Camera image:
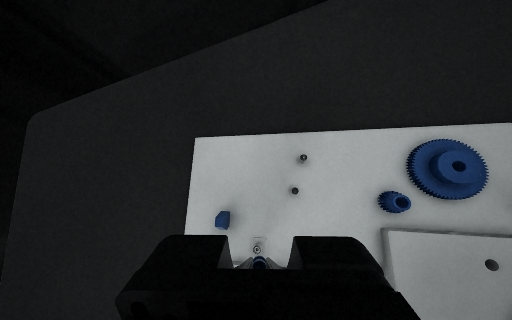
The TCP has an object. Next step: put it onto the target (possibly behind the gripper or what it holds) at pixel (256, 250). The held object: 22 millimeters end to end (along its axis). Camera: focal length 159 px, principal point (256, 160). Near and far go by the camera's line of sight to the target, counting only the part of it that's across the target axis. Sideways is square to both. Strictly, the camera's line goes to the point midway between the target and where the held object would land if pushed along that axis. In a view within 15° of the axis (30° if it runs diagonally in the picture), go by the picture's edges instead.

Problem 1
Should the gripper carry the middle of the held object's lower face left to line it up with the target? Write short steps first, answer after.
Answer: Leading end at (259, 264), target at (256, 250)
Gap along the axis ≈ 21.8 mm
Pushed straight on, it lands at (263, 255)
Its miss has a component of 8.1 px right
Scale that way ≈ 0.97 px/mm
Offset = 8.1 / 0.97 = 8.4 mm
Answer: Yes
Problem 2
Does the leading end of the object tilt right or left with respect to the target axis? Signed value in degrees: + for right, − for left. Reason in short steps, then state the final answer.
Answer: Leading end at (259, 264)
10 mm back along its center line: (259, 267)
If it were straight, that would be at (257, 268)
The difference has a component of 1.2 px right
At about 1.21 px/mm, that's 1.2 / 1.21 = 1.0 mm
Its back end leans asin(1.0 / 10) = 6° that way, so its leading end points left
Answer: -6
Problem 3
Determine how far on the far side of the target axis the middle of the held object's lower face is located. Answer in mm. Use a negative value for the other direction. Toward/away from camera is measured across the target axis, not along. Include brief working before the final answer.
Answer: Leading end at (259, 264), target at (256, 250)
Gap along the axis ≈ 21.8 mm
Pushed straight on, it lands at (263, 255)
Its miss has a component of 1.1 px away from the camera
Scale that way ≈ 0.97 px/mm
Offset = 1.1 / 0.97 = 1.1 mm
Answer: 1.1
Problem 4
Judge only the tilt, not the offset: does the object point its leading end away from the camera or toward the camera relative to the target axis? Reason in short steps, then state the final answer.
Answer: Leading end at (259, 264)
10 mm back along its center line: (259, 267)
If it were straight, that would be at (257, 268)
The difference has a component of 2.0 px toward the camera
At about 1.2 px/mm, that's 2.0 / 1.2 = 1.7 mm
Its back end leans asin(1.7 / 10) = 10° that way, so its leading end points away from the camera
Answer: Away
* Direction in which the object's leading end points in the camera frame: [0.03, 0.31, 0.95]
